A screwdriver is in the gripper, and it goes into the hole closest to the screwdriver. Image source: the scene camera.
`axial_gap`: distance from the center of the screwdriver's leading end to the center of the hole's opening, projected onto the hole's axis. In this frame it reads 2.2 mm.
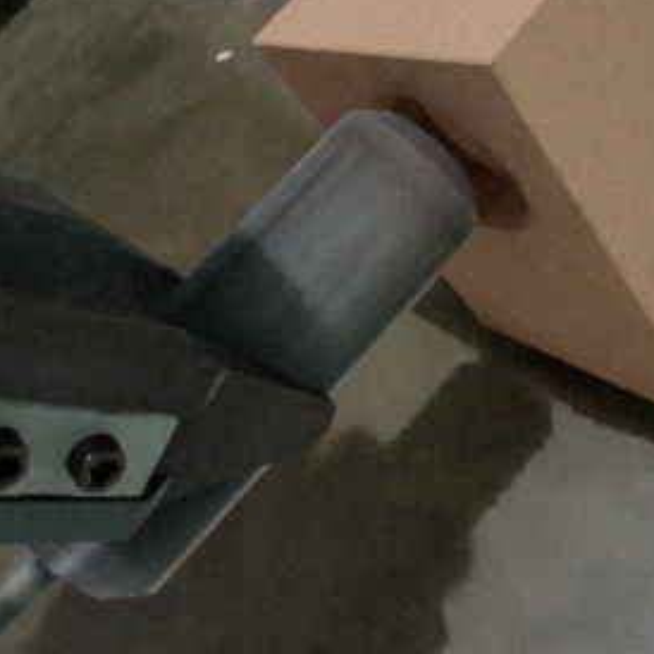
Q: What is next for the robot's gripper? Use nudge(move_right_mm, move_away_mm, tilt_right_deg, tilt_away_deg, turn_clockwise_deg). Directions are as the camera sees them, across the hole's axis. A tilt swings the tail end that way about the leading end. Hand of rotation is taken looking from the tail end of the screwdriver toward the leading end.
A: nudge(3.3, 3.6, 4, -5, 0)
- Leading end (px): (428, 156)
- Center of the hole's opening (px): (447, 165)
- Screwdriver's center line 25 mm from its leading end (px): (317, 272)
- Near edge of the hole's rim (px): (474, 135)
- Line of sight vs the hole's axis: 69°
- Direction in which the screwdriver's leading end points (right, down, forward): [0.68, -0.71, 0.17]
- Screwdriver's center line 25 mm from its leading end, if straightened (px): (326, 278)
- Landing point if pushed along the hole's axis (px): (436, 146)
